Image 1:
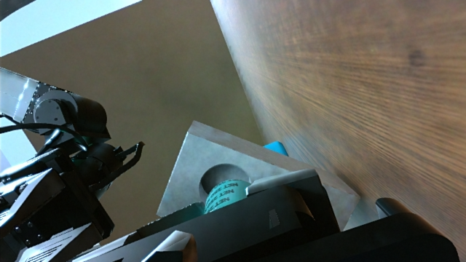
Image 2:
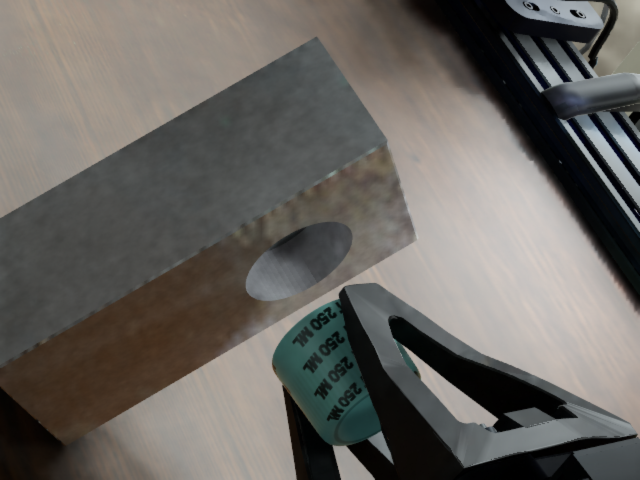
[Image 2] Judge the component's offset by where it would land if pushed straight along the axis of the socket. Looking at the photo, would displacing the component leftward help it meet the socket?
No
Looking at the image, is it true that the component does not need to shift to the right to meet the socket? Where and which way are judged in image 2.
No
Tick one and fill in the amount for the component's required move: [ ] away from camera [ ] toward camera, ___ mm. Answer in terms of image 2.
Toward camera, 1.2 mm
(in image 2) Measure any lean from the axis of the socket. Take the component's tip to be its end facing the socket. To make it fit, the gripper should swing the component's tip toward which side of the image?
Right
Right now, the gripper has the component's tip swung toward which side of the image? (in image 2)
Left
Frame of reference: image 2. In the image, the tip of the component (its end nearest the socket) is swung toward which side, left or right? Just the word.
left
